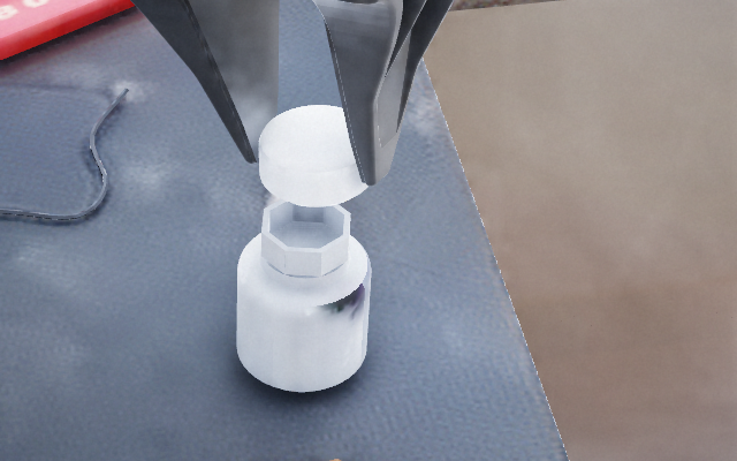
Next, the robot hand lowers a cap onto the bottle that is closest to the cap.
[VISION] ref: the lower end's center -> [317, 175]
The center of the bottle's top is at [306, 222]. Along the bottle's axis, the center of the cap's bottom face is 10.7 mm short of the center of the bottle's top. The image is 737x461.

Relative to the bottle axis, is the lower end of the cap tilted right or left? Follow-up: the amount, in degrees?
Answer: right, 3°

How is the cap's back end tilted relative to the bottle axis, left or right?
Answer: left

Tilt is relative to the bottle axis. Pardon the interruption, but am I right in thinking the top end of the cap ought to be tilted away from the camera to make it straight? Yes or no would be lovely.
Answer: No

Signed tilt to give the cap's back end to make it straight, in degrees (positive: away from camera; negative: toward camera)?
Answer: -3°

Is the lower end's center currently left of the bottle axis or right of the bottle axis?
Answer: right

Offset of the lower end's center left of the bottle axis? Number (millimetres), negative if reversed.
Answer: -2.4

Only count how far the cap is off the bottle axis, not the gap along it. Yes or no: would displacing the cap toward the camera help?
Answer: Yes

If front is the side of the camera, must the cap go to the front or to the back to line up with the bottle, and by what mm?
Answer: To the front, 4.6 mm.

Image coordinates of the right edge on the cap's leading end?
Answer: [375, 174]

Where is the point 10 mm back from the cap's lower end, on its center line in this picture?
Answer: [316, 140]

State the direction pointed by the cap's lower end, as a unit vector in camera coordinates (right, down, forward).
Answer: [0.01, 0.78, 0.62]

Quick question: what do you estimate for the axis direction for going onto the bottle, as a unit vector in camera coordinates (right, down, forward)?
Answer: [-0.03, 0.75, 0.66]

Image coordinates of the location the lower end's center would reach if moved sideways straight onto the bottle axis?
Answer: [306, 188]

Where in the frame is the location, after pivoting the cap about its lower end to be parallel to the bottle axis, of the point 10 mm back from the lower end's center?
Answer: [318, 142]

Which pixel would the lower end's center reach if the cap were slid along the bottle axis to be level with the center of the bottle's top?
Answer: [316, 210]
